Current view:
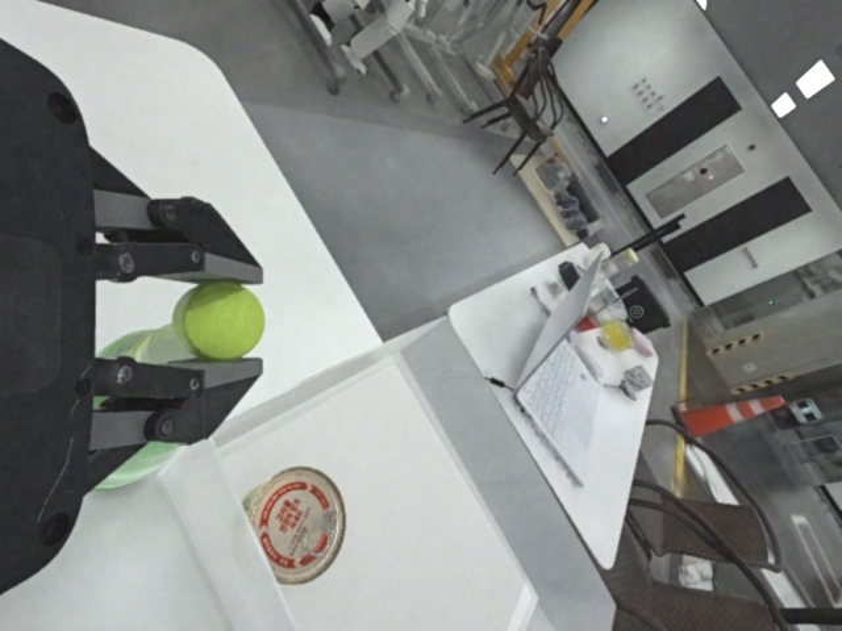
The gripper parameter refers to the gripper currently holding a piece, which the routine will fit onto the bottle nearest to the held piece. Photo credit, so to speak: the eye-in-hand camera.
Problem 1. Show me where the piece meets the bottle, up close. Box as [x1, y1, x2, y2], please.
[100, 220, 300, 420]
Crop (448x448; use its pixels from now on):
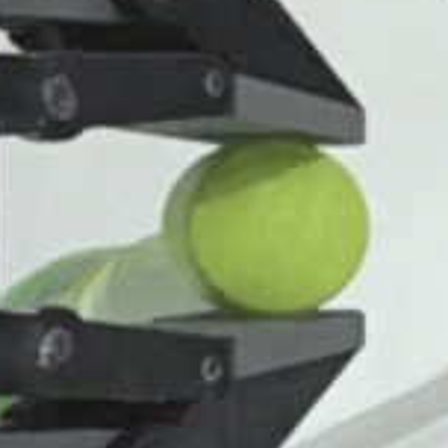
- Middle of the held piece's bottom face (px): (258, 228)
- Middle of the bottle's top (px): (188, 291)
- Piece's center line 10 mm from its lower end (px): (281, 227)
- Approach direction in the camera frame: [-0.67, 0.45, 0.60]
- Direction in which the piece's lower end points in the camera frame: [-0.74, 0.01, 0.68]
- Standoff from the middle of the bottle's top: 26.8 mm
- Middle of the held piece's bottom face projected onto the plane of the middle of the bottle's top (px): (208, 289)
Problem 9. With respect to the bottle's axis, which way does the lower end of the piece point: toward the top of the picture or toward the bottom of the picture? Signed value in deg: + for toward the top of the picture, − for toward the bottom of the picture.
23
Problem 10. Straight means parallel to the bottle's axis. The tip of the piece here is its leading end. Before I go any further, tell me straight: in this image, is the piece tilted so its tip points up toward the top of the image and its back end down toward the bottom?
Yes
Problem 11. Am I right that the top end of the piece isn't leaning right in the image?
No
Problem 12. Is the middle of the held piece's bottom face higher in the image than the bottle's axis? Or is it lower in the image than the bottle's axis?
Higher
